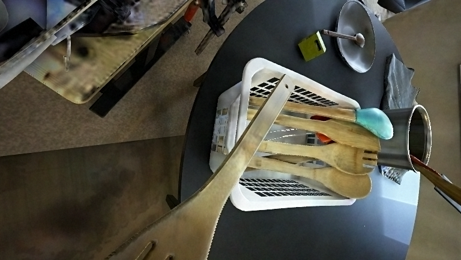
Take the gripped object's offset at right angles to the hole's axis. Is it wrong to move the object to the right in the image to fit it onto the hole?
No
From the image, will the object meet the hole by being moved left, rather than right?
No
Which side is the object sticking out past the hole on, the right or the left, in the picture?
left
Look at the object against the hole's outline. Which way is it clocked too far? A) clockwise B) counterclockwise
B
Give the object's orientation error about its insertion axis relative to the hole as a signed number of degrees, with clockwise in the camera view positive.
-8°
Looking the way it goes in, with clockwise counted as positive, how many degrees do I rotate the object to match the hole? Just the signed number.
+8
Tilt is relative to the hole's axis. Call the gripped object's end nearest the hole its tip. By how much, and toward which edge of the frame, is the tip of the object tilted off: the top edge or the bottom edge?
4° toward the top edge
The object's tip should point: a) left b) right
a
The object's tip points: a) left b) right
b
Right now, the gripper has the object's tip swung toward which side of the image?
Right
